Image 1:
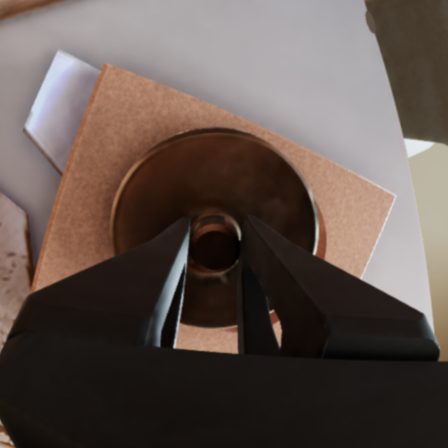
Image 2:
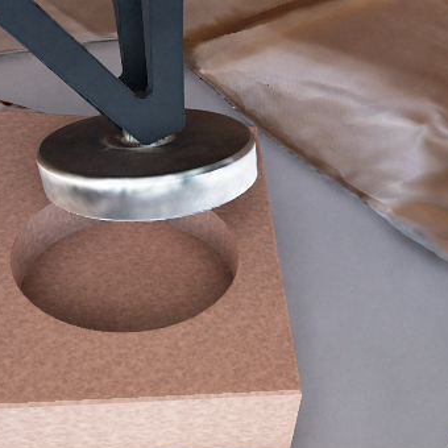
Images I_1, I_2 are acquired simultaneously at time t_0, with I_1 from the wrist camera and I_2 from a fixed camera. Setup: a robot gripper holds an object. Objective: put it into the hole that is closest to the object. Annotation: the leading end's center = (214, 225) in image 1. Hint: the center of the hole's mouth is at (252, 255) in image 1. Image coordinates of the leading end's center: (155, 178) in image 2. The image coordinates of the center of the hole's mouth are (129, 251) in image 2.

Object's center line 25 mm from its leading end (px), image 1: (214, 247)
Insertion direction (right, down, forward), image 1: [-0.32, -0.32, 0.89]
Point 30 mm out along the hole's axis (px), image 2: (124, 175)
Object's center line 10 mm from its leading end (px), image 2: (150, 149)
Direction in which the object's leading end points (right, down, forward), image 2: [-0.02, 0.83, 0.56]
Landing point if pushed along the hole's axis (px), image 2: (156, 205)
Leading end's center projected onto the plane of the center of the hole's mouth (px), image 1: (205, 218)

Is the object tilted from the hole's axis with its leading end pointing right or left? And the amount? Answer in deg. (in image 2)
Right, 6°

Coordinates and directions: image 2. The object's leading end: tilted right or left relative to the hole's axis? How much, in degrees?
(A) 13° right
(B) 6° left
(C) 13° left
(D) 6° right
D

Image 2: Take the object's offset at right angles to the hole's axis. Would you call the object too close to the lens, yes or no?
No

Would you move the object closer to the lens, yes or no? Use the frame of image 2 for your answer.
Yes

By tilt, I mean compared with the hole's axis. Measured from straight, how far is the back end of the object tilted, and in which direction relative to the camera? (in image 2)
15°, away from the camera

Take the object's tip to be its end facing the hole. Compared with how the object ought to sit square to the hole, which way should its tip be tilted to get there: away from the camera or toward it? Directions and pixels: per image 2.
Away from the camera

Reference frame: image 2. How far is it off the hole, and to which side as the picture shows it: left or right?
9.3 mm to the right

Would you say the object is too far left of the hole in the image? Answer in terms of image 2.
No

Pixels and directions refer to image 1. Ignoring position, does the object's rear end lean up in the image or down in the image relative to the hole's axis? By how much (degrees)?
Down, 1°

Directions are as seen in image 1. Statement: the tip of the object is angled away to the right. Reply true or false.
true

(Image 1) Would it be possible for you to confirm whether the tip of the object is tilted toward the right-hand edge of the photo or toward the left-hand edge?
It is tilted toward the right-hand edge.
